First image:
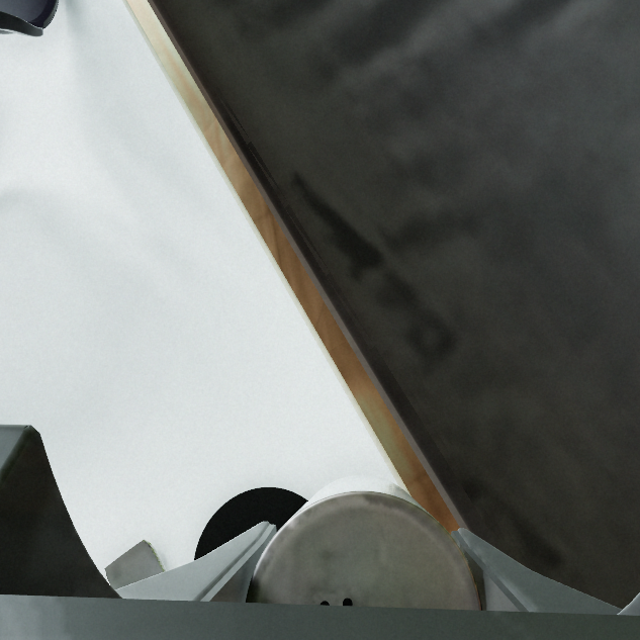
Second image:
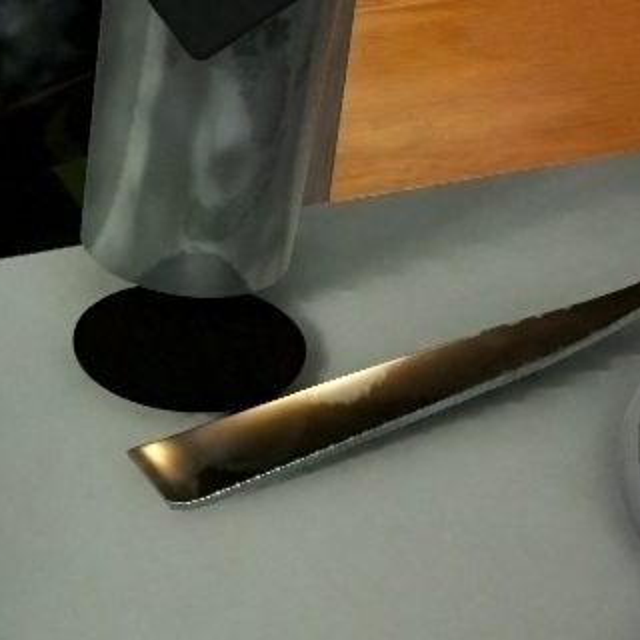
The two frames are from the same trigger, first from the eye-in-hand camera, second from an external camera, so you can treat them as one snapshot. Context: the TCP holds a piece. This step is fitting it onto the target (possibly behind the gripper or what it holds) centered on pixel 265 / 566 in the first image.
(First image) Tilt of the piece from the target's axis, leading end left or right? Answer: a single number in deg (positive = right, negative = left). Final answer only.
-1.0

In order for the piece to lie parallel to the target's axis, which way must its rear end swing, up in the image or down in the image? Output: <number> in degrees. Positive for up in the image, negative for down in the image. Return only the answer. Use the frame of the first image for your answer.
3.9

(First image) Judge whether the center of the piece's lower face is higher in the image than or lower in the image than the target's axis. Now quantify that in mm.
2.7 mm higher

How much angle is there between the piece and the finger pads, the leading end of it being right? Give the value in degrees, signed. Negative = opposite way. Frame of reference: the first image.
0.0
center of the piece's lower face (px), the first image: [362, 553]
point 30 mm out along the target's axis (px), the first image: [246, 575]
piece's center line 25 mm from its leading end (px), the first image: [362, 568]
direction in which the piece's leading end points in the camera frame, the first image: [0.02, 0.37, 0.93]
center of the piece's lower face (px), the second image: [185, 244]
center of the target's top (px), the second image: [189, 338]
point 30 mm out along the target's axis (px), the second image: [204, 138]
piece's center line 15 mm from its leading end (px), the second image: [198, 153]
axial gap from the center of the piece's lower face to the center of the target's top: 3.2 mm
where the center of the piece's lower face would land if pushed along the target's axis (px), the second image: [184, 263]
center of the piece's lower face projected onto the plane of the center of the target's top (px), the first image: [362, 553]

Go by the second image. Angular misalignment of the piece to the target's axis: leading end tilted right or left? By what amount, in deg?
3.9° left
